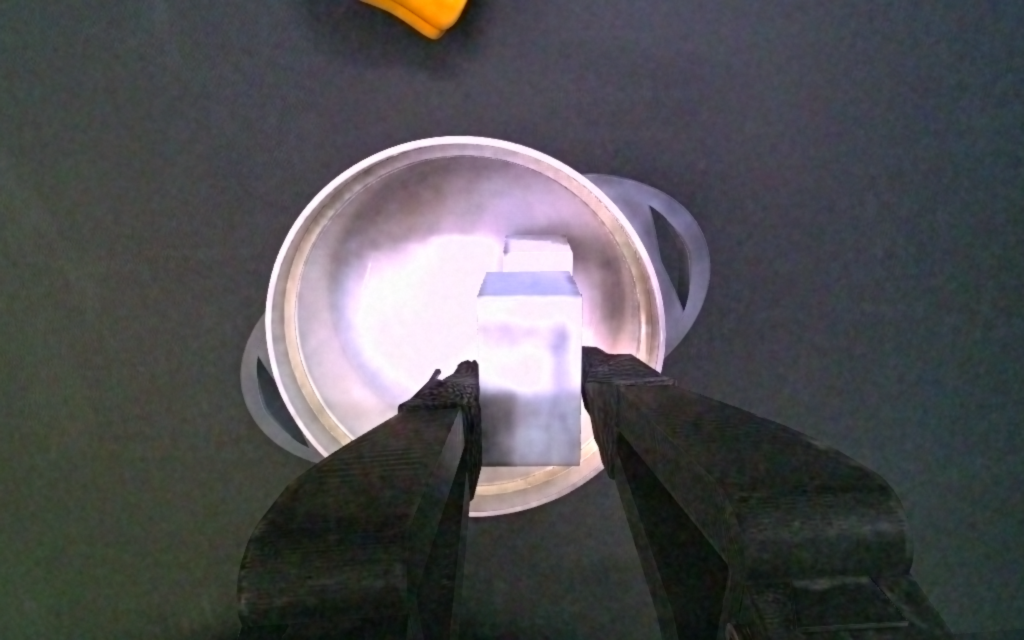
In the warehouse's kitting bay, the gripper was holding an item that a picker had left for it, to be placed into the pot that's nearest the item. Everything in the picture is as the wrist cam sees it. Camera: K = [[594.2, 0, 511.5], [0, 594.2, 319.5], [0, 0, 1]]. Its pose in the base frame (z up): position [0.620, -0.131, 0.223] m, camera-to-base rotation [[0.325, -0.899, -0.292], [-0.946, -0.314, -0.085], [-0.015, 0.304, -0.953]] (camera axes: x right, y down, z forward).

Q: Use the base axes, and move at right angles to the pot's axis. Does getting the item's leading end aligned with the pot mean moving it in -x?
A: yes
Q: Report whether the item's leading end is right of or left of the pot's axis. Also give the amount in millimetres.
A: 17.5 mm right
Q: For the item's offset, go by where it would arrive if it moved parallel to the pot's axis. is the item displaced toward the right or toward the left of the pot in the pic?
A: toward the right
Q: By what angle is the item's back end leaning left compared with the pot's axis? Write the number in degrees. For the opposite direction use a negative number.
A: 1
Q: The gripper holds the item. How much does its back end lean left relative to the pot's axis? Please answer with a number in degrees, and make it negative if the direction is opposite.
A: 1
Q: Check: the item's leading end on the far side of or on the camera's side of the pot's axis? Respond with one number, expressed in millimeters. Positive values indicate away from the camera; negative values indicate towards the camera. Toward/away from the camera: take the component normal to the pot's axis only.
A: -7.8
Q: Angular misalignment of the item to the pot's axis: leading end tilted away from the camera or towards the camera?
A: away
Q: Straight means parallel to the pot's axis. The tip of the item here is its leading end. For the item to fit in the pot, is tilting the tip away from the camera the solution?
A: No
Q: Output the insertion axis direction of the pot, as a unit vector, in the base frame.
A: [0.00, 0.00, -1.00]
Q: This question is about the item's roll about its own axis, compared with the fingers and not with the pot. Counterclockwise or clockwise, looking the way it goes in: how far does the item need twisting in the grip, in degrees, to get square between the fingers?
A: counterclockwise, 3 degrees
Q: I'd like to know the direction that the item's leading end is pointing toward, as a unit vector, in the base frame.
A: [-0.07, -0.02, -1.00]
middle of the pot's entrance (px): [465, 345]
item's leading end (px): [528, 340]
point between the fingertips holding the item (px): [531, 368]
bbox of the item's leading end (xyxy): [486, 270, 568, 407]
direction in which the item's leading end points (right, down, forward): [0.02, -0.23, 0.97]
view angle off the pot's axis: 21°
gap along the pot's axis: 11.1 mm
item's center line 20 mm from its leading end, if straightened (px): [529, 368]
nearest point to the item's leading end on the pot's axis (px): [461, 359]
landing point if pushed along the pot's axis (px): [527, 327]
